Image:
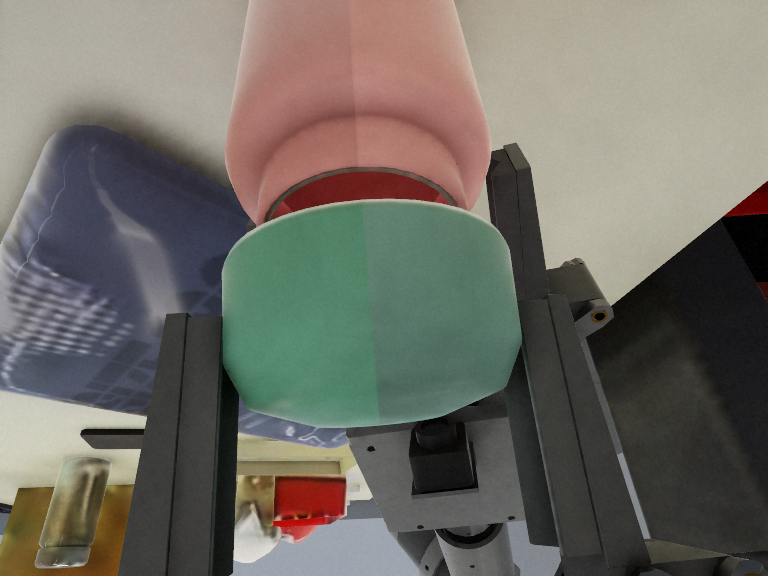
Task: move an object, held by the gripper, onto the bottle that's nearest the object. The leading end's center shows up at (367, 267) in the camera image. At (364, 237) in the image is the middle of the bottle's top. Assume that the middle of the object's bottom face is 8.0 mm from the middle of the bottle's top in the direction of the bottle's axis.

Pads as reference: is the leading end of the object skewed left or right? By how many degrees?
0 deg
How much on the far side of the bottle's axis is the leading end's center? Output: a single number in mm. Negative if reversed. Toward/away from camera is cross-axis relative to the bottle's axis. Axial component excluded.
3
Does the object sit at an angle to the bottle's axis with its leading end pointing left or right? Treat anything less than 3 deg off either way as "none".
none
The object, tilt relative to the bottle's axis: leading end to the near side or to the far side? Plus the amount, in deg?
11 deg to the near side
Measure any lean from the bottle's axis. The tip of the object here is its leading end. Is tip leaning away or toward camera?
toward
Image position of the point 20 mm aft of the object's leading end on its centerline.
(373, 339)
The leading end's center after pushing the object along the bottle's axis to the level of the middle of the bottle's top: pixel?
(366, 243)
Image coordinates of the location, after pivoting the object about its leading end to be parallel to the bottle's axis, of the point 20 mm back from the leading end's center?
(371, 334)
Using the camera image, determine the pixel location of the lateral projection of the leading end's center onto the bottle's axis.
(365, 261)
